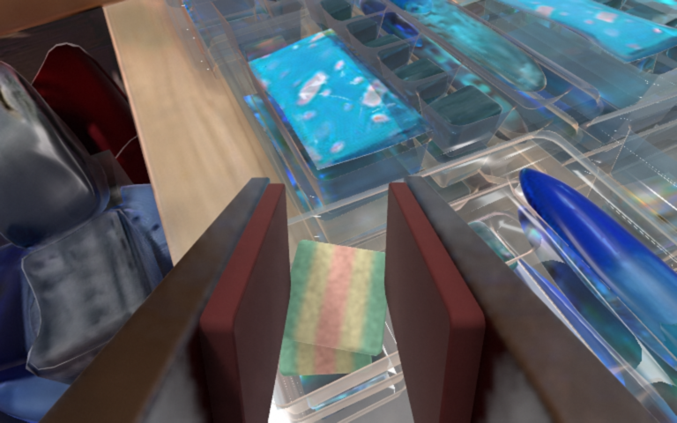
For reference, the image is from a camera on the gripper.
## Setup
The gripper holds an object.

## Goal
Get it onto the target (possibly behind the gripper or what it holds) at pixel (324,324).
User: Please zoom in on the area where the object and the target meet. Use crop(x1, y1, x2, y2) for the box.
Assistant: crop(240, 163, 500, 423)
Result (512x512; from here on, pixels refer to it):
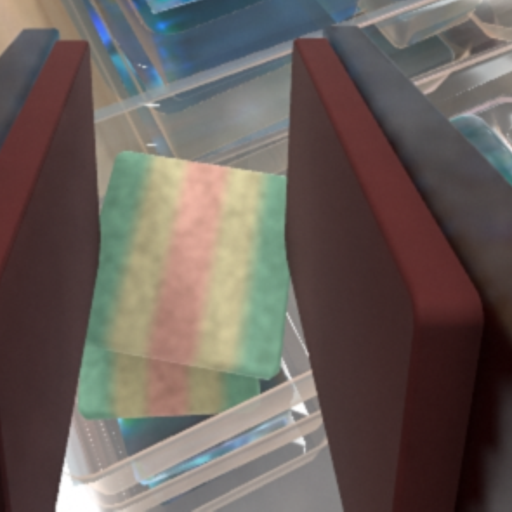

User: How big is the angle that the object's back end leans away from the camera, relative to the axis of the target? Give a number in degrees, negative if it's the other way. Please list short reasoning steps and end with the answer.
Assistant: Bottom at [191, 262]
10 mm back along its center line: [191, 220]
If it were straight, that would be at [183, 213]
The difference has a component of 7.4 px closer to the camera
At about 9.17 px/mm, that's 7.4 / 9.17 = 0.8 mm
Its back end leans asin(0.8 / 10) = 5° that way, so its bottom points farther from the camera
Answer: -5

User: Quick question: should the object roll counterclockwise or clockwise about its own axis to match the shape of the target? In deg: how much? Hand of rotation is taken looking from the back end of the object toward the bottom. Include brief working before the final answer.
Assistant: Across its bottom, its midline runs from [95, 245] to [288, 278]
Matched to the target, that would run from [92, 264] to [288, 259]
So it's rolled about 12° clockwise
Answer: Counterclockwise, 12°

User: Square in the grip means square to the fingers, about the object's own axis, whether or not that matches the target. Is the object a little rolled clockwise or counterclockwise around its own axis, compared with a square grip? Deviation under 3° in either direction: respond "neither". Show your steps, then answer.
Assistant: Across its bottom, its midline runs from [95, 245] to [288, 278]
Square in the fingers, that would run from [92, 263] to [288, 261]
So it's rolled about 11° clockwise
Answer: Clockwise
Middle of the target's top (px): [167, 317]
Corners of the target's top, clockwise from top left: [86, 241], [248, 232], [261, 406], [74, 415]
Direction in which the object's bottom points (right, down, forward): [-0.01, 0.58, 0.82]
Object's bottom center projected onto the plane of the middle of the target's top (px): [199, 316]
